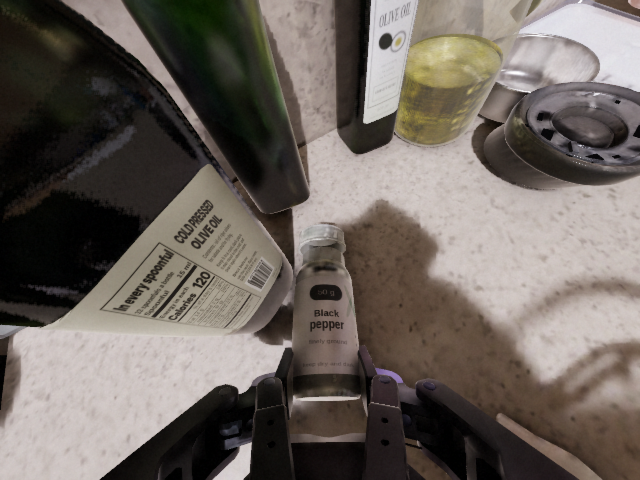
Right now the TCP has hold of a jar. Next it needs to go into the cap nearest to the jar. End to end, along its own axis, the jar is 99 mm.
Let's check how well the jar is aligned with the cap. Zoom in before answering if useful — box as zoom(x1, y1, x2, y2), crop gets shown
zoom(190, 200, 420, 430)
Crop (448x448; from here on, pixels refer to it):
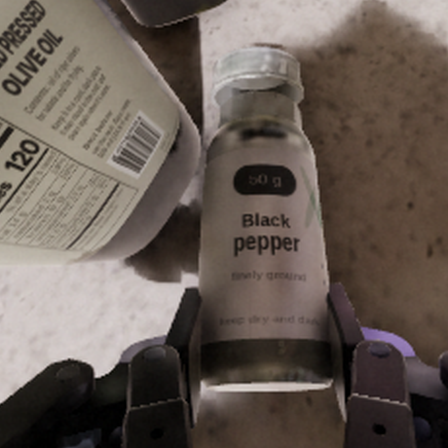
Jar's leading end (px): [259, 115]
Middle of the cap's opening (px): [256, 97]
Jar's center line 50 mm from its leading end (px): [262, 225]
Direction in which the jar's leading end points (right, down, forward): [-0.01, -0.77, 0.63]
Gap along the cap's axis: 7.9 mm
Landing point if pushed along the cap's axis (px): [258, 99]
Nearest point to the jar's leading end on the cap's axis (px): [257, 113]
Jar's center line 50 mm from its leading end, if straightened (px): [264, 232]

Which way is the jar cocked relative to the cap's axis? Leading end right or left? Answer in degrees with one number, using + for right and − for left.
+1

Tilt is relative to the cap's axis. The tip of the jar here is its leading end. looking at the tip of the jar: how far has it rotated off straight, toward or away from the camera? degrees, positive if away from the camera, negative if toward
+11°

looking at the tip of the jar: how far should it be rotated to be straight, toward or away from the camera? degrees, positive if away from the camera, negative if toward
-11°
